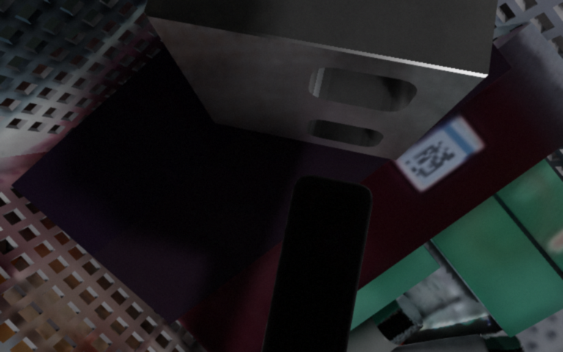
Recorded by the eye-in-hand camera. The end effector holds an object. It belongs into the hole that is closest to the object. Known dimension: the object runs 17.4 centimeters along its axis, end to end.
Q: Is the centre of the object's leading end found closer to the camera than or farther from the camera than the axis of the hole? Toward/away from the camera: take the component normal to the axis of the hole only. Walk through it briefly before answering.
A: Leading end at (333, 180), hole at (342, 133)
Gap along the axis ≈ 16.9 mm
Pushed straight in, it lands at (344, 129)
Its miss has a component of 4.9 px closer to the camera
Scale that way ≈ 1.08 px/mm
Offset = 4.9 / 1.08 = 4.5 mm
So: closer
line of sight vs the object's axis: 78°
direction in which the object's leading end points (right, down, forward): [0.21, -0.96, 0.19]
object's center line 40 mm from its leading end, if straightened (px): (306, 316)
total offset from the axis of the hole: 4.6 mm
